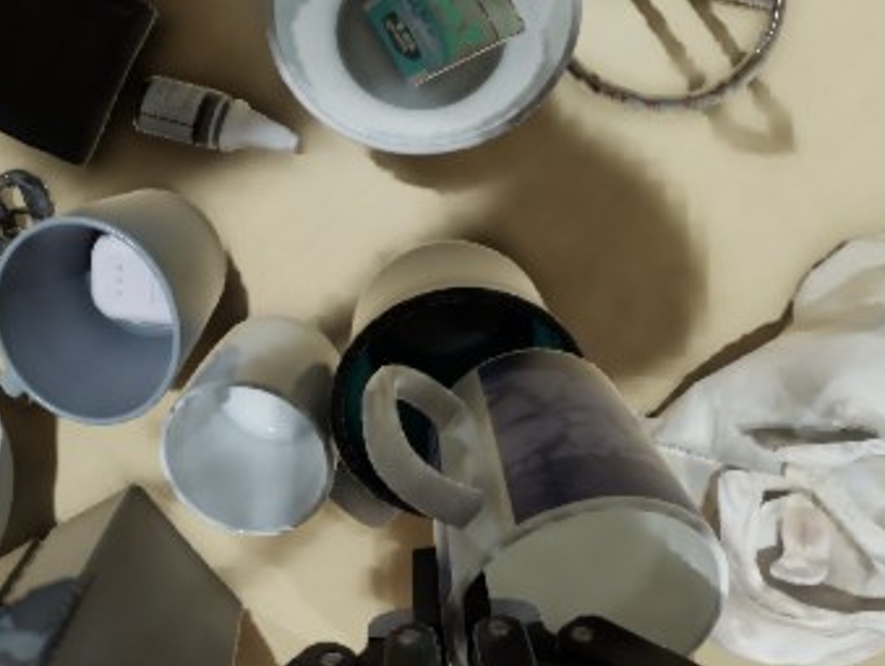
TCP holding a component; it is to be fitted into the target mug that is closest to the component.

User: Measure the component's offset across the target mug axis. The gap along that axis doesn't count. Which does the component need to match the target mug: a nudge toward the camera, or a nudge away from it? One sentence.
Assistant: It needs a nudge toward the camera.

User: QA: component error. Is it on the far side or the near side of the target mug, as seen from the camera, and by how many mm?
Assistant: Far side, 7.4 mm

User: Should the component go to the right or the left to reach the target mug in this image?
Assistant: The left
